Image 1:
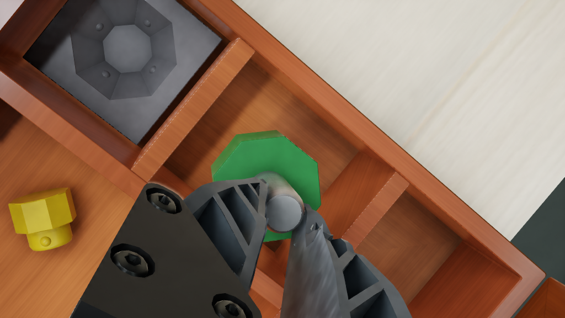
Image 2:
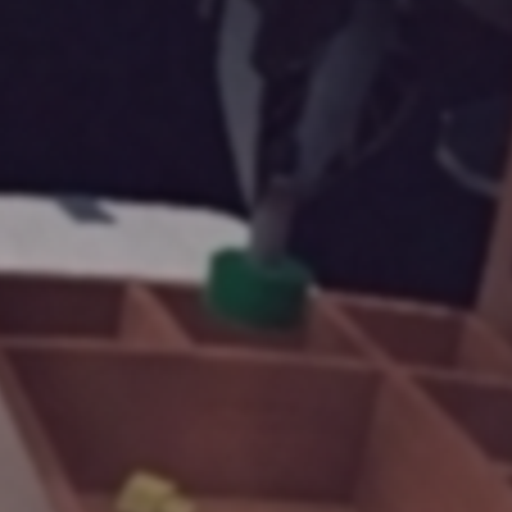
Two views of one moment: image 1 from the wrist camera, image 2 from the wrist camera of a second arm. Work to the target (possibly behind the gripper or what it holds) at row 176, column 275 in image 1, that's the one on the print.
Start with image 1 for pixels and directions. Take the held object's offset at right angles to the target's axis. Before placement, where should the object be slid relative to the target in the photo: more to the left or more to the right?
It should be slid more to the right.

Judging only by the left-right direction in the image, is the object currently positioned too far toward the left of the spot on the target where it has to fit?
Yes
